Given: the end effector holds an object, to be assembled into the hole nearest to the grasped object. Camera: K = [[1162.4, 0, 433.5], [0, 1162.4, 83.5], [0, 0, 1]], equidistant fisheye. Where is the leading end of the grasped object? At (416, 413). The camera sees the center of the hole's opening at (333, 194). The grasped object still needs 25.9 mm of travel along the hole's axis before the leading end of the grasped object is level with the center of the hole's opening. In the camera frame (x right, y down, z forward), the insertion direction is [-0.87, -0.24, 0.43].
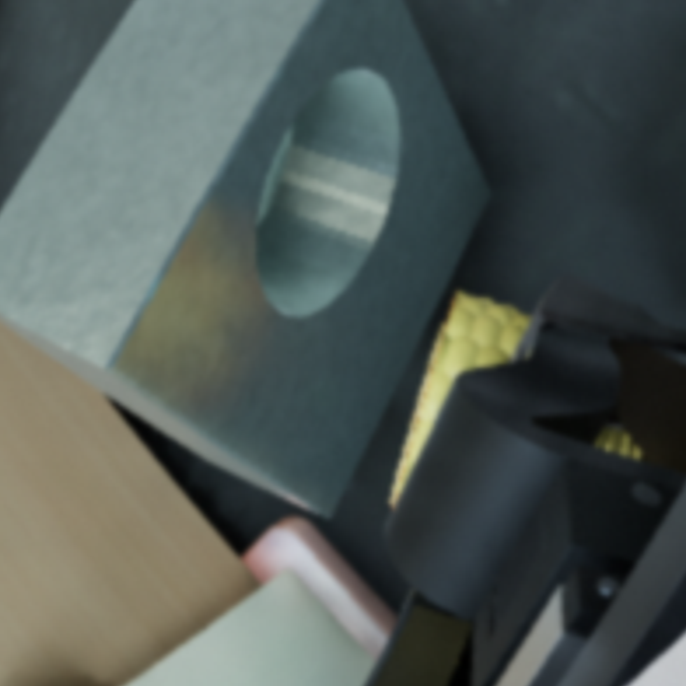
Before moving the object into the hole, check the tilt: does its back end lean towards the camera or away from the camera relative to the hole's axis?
Away
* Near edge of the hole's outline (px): (272, 161)
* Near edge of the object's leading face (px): (412, 419)
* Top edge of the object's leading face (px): (452, 288)
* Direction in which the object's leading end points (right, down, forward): [-0.96, -0.26, 0.08]
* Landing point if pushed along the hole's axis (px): (273, 353)
